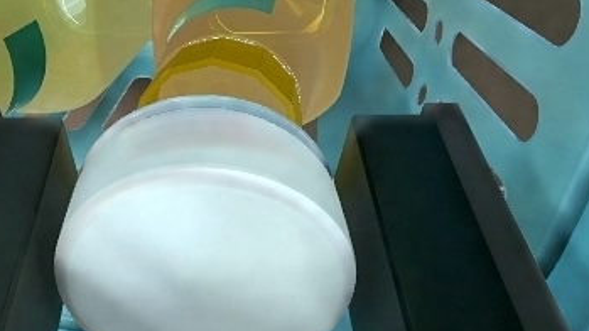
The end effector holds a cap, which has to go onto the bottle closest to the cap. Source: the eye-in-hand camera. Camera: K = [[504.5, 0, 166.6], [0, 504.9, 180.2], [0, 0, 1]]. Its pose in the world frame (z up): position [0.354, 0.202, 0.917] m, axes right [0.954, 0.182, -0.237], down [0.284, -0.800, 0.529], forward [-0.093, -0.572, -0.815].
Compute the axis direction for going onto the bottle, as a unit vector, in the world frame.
[0.00, 0.00, -1.00]
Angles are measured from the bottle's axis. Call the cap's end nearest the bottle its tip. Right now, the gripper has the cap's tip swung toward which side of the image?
Left
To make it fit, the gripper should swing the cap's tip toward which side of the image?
Right
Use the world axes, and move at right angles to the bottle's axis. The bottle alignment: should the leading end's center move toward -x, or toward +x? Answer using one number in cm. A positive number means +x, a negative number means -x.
-0.2
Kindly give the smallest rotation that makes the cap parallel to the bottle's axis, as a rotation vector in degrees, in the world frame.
[-2, -10, 0]
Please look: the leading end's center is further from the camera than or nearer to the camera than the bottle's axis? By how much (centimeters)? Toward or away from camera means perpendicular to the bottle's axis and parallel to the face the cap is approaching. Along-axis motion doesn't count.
Nearer, 0.2 cm
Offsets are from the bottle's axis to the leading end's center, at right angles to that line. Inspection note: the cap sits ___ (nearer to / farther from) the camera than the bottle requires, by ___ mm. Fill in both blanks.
Nearer to, 2 mm
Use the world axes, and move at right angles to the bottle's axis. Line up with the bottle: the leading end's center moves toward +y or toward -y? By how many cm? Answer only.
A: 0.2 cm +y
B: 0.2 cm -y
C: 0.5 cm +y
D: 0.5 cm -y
B
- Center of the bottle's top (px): (213,140)
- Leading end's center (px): (203,208)
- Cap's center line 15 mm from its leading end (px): (201,282)
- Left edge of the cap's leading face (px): (77,182)
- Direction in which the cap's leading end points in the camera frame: [0.07, -0.59, 0.80]
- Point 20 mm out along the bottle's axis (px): (194,196)
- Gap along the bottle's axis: 2.5 cm
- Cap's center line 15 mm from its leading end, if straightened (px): (182,275)
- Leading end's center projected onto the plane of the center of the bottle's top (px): (226,134)
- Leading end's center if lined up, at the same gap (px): (187,214)
